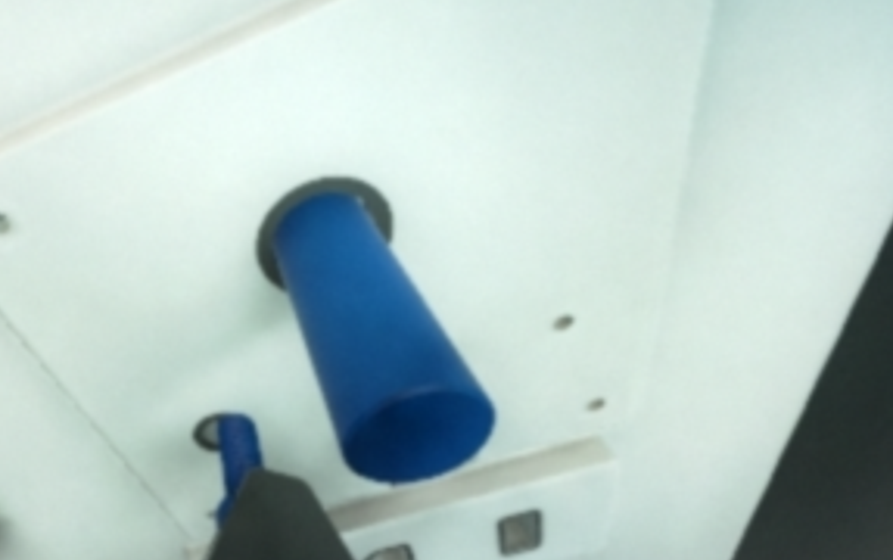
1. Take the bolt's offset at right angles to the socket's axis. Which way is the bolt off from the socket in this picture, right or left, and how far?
Right, 3 mm

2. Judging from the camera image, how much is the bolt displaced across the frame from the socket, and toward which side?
3 mm toward the right

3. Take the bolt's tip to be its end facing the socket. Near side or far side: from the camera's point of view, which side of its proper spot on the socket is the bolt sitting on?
Near side
